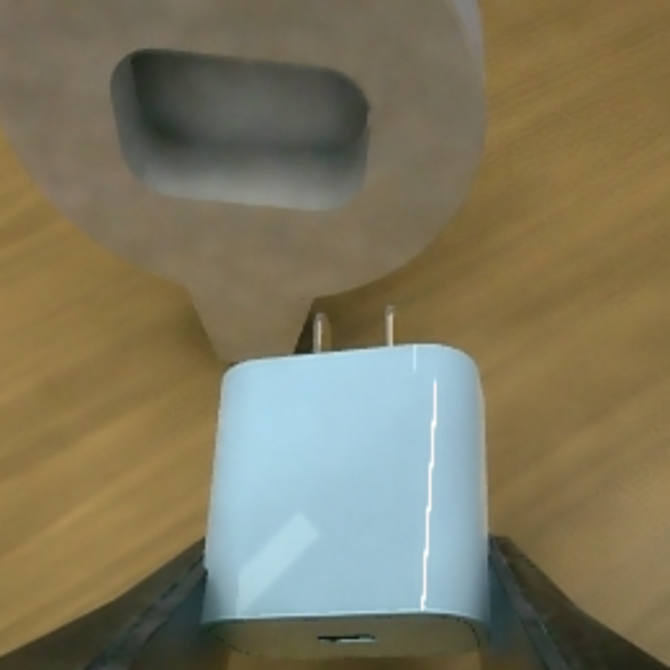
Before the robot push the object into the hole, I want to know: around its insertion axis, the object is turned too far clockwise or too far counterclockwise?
Too far counterclockwise
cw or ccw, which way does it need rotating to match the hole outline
cw
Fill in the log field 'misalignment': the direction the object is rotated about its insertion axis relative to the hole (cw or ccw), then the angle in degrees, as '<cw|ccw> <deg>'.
ccw 18
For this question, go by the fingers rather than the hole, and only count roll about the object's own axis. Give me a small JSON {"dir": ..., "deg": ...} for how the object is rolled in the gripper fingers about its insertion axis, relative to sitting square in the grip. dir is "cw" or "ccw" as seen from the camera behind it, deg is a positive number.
{"dir": "ccw", "deg": 11}
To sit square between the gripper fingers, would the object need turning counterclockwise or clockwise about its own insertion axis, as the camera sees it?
Clockwise
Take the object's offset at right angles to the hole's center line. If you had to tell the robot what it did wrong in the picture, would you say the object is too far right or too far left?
I'd say it's too far right.
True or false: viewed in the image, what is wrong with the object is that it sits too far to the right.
True
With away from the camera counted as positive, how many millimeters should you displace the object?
-3.7 mm
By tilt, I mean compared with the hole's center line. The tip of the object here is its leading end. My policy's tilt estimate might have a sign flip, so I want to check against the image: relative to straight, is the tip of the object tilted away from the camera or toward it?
The tip is tilted toward the camera.
